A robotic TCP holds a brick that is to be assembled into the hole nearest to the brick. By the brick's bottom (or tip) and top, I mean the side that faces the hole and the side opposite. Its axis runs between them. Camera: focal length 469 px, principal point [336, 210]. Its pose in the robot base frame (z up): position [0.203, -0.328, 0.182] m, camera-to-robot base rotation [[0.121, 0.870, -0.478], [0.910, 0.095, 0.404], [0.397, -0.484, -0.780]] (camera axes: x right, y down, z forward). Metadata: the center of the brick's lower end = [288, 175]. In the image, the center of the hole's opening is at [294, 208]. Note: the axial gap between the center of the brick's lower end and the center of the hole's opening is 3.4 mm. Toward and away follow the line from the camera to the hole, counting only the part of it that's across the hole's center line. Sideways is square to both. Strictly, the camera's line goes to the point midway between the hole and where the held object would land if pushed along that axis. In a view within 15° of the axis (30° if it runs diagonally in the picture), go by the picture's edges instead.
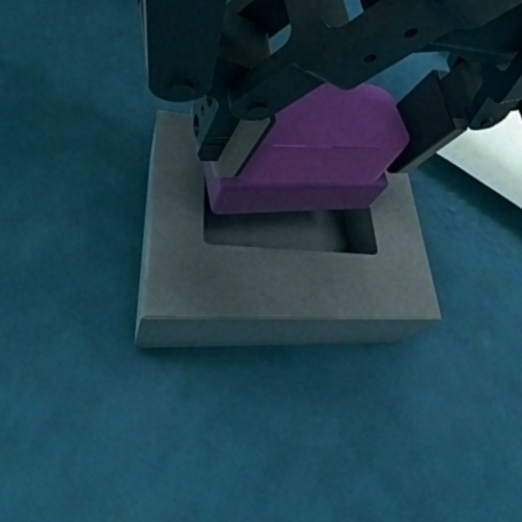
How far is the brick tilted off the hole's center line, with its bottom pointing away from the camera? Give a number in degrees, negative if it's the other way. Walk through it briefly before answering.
If it were straight, the brick would be seen about 39° from end-on
It's seen about 40° from end-on
Its top leans 40 - 39 = 1° away from the camera, so its bottom points toward the camera
Final answer: -1
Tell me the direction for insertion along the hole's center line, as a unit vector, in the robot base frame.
[0.00, 0.00, -1.00]
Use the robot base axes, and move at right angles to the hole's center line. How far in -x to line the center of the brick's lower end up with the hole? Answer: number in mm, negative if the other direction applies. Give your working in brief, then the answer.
Move right ≈ 8.6 mm, along [0.51, 0.86, 0.00]
Move away from the camera ≈ -9.9 mm, along [-0.86, 0.51, 0.00]
x: 8.6 × 0.51 + -9.9 × -0.86 = 12.9 mm
Final answer: -12.9
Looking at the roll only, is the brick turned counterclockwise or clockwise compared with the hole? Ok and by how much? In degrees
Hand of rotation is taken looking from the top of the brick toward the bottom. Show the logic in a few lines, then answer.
Across its bottom, its midline runs from [204, 175] to [359, 175]
Matched to the hole, that would run from [203, 163] to [362, 185]
So it's rolled about 9° counterclockwise
Final answer: counterclockwise, 9°
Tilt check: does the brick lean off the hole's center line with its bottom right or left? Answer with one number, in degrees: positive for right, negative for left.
0
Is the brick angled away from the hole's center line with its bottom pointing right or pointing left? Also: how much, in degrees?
0°
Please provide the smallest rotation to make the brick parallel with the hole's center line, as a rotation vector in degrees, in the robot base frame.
[1, 1, 0]
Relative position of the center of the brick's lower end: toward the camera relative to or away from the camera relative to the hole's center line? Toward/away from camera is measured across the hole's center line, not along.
away
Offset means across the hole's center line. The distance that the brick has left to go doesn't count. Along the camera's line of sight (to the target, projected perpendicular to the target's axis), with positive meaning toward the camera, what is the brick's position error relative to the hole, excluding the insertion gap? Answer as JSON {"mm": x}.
{"mm": -9.9}
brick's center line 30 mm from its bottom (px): [317, 127]
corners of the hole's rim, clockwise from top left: [204, 159], [365, 181], [378, 255], [203, 243]
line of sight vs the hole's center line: 36°
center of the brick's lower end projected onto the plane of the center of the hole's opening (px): [286, 180]
